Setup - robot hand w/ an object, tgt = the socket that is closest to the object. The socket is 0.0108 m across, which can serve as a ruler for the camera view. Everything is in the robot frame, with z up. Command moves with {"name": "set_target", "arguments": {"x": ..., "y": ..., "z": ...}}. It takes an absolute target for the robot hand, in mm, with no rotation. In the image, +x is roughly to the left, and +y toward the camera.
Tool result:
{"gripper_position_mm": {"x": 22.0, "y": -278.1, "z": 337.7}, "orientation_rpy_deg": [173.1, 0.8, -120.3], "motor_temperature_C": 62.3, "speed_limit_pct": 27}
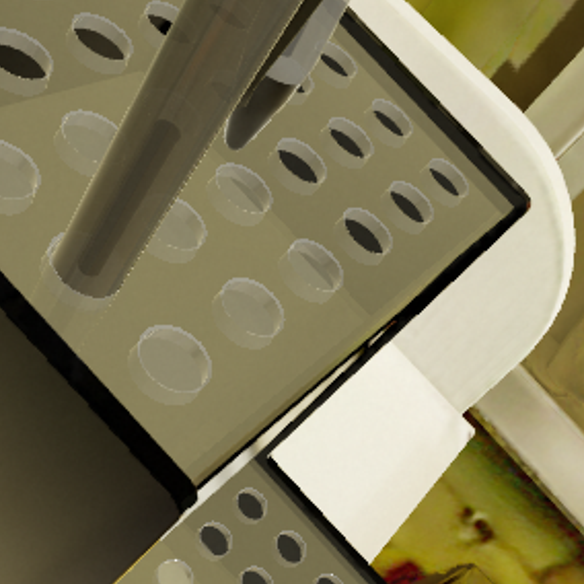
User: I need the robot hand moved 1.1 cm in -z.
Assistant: {"name": "set_target", "arguments": {"x": 22.0, "y": -278.1, "z": 326.7}}
